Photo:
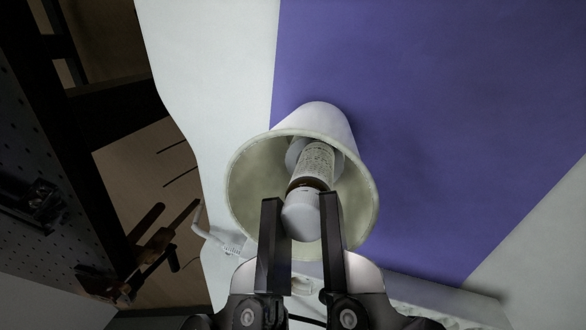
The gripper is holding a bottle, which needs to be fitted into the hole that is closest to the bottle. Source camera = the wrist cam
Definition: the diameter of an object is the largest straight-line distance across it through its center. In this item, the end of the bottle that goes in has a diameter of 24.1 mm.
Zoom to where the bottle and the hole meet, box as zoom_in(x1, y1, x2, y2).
zoom_in(230, 120, 410, 300)
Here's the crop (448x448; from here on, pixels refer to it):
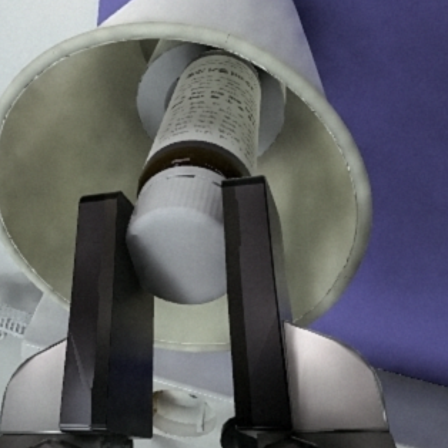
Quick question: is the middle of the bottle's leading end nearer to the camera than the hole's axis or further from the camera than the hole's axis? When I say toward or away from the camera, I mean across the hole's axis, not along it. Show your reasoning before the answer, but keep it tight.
Leading end at (220, 86), hole at (208, 109)
Gap along the axis ≈ 3.2 mm
Pushed straight in, it lands at (221, 81)
Its miss has a component of 30.2 px nearer to the camera
Scale that way ≈ 2.86 px/mm
Offset = 30.2 / 2.86 = 10.6 mm
So: Nearer
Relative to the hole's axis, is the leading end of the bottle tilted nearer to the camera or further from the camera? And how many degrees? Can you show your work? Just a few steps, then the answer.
Leading end at (220, 86)
50 mm back along its center line: (198, 172)
If it were straight, that would be at (195, 189)
The difference has a component of 16.8 px nearer to the camera
At about 3.61 px/mm, that's 16.8 / 3.61 = 4.7 mm
Its back end leans asin(4.7 / 50) = 5° that way, so its leading end points further from the camera
So: Further, 5 degrees
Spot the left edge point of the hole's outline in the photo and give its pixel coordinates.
(164, 98)
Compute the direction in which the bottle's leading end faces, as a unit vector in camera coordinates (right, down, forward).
[0.19, -0.42, 0.89]
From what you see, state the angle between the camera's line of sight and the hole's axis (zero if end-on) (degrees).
31 degrees
